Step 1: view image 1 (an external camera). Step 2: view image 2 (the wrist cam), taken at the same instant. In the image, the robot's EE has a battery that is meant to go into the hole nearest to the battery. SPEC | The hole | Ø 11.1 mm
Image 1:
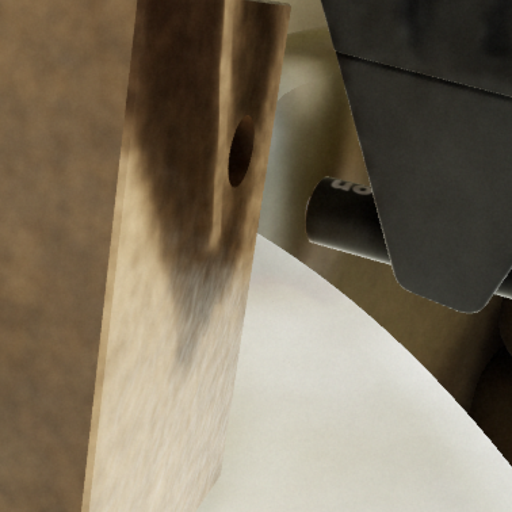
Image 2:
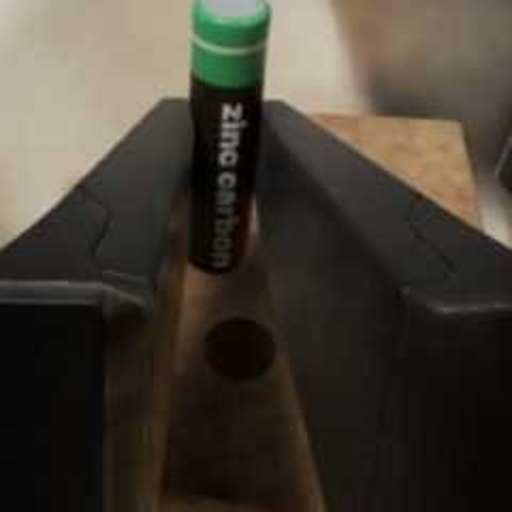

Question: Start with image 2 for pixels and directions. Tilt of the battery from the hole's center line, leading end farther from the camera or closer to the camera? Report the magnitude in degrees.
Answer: farther, 1.1°
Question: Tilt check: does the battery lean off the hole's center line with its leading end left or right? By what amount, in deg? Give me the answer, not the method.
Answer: left, 6.3°
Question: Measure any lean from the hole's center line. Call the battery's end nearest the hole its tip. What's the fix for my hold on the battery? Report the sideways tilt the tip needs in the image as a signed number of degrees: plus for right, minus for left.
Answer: 6.3°
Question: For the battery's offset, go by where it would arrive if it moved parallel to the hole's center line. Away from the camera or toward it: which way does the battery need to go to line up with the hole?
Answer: toward
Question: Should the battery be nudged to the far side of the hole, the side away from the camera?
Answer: No
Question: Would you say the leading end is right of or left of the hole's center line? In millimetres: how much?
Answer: left, 3 mm
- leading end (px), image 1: (309, 206)
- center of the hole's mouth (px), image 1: (241, 151)
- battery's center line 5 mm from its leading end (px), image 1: (341, 215)
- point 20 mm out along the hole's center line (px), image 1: (376, 178)
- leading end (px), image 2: (214, 256)
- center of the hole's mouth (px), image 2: (239, 348)
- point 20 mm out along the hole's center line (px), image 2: (232, 246)
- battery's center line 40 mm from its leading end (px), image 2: (230, 32)
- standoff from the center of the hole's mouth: 11 mm
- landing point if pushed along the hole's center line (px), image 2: (218, 306)
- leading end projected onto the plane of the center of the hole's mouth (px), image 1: (244, 192)
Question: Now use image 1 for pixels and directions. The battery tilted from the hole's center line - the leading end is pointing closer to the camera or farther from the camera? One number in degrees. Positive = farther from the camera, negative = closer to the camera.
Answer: 6.3
